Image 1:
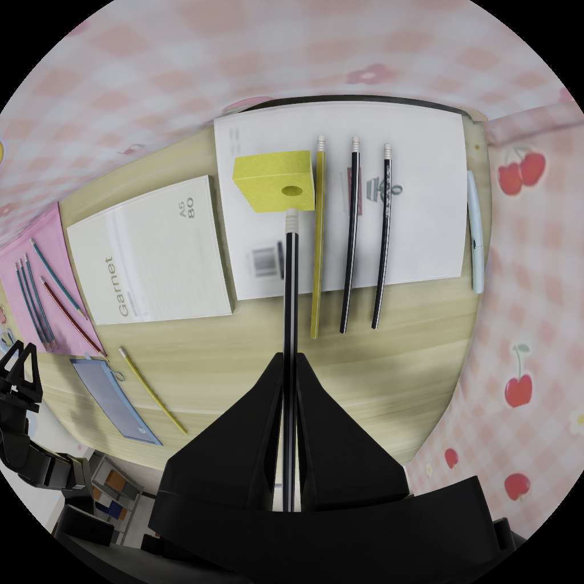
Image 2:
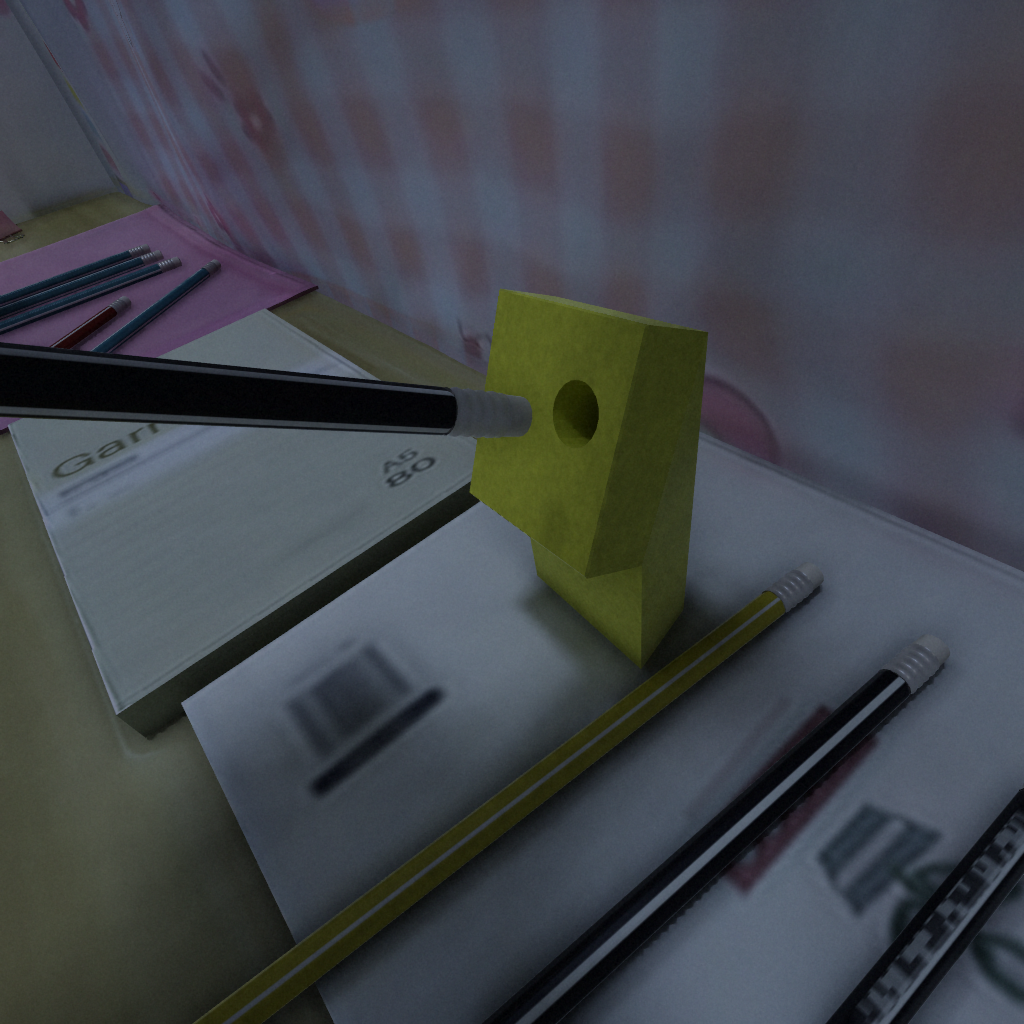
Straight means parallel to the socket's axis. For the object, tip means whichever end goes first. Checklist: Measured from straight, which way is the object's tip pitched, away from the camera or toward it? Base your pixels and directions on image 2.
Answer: The tip is pitched 2.1° away from the camera.

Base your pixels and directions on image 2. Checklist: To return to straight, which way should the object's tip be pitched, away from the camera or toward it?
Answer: The tip should be pitched 2.1° toward the camera.

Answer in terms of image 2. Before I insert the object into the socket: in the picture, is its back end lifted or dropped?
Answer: Lifted

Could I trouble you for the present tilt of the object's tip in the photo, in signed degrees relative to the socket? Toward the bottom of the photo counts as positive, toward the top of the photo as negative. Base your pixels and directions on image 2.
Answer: +3.7°

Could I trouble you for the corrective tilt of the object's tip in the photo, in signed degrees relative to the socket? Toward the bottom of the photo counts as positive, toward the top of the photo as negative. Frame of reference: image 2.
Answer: -3.7°
